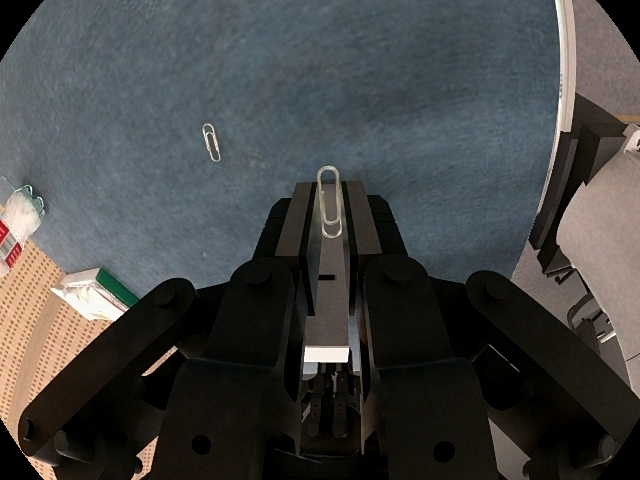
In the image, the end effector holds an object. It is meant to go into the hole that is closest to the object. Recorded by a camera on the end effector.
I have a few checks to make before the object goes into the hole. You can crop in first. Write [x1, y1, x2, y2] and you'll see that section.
[260, 130, 440, 310]
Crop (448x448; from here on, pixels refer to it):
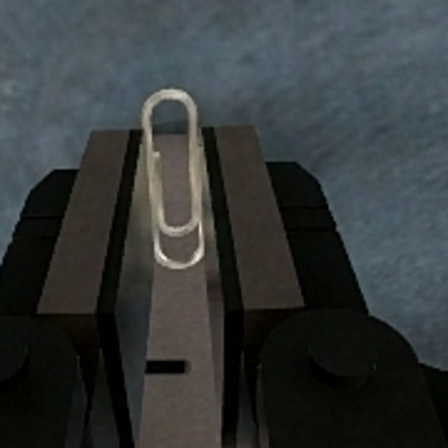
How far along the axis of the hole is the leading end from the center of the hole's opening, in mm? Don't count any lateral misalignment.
28.9 mm
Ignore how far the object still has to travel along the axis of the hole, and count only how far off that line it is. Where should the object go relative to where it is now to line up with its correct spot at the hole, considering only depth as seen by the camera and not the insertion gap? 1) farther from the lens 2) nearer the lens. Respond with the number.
1
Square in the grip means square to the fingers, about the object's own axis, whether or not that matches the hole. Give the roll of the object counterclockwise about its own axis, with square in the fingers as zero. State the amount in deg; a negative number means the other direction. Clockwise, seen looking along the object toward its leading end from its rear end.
10
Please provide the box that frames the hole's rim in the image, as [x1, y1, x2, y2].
[132, 360, 186, 374]
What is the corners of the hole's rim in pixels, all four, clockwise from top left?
(133, 360), (186, 360), (186, 373), (132, 374)
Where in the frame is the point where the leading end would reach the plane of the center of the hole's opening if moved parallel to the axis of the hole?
(185, 374)
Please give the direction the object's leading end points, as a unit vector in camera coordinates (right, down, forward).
[0.07, 0.78, 0.63]
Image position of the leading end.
(181, 267)
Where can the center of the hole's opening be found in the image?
(159, 367)
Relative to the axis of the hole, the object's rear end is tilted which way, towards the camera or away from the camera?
away
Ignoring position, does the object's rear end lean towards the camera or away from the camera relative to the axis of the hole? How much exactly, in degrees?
8° away
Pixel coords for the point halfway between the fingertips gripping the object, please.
(176, 217)
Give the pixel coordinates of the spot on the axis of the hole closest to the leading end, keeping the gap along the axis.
(149, 259)
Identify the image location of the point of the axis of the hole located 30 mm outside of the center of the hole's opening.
(149, 254)
